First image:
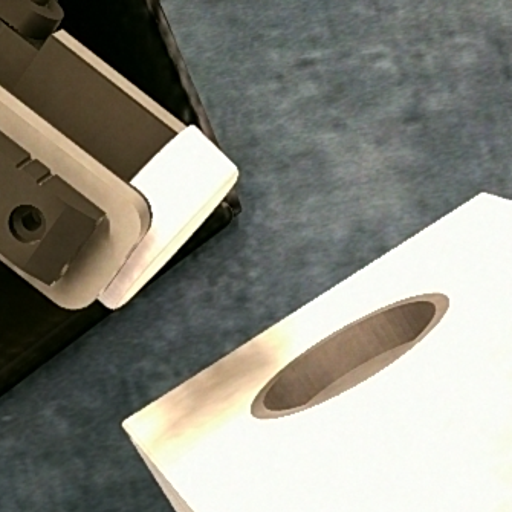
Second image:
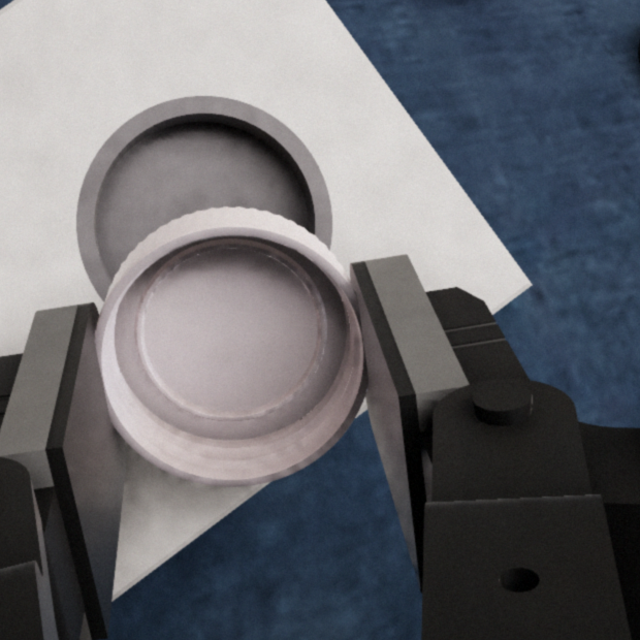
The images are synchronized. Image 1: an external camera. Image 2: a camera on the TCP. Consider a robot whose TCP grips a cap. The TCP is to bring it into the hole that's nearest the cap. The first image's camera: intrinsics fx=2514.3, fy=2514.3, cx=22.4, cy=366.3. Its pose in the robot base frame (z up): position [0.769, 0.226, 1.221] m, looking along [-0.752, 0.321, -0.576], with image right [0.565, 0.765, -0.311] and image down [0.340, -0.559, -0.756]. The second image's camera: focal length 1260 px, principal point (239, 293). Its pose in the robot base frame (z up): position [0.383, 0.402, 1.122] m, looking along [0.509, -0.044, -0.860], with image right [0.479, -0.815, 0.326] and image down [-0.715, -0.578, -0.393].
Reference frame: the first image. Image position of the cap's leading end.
(177, 242)

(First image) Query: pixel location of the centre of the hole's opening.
(348, 355)

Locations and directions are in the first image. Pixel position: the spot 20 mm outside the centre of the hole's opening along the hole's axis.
(288, 255)

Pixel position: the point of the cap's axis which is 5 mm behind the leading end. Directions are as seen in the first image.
(155, 222)

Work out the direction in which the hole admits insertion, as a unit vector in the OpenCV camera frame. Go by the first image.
[0.53, 0.83, 0.19]

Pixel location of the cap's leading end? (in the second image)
(230, 328)

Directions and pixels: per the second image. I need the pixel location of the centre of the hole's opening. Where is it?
(205, 223)

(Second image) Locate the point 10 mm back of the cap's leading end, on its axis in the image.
(232, 357)

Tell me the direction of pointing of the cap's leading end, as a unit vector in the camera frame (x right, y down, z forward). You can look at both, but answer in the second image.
[-0.03, -0.31, 0.95]

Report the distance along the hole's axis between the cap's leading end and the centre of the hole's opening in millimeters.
30.2 mm

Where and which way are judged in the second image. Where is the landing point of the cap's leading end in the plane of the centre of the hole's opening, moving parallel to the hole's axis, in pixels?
(214, 331)

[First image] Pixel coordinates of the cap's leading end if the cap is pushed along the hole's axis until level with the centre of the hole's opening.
(268, 391)

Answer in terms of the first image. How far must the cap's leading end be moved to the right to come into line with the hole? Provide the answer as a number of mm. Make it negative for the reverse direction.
14.6

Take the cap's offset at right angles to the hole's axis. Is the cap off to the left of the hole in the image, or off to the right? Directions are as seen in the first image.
It's off to the left.

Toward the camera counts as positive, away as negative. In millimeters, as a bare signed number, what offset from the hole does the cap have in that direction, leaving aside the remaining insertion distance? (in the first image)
-6.9

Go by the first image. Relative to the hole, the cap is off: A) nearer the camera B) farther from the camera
B

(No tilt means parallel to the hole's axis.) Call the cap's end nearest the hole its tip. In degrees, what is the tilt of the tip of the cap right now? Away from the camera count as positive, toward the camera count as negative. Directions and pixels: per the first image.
-13.3°

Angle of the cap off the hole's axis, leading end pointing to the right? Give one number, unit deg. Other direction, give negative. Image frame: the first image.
16.2

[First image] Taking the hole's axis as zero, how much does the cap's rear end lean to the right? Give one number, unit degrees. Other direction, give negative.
-16.2

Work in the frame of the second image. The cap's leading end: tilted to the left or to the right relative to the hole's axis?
right
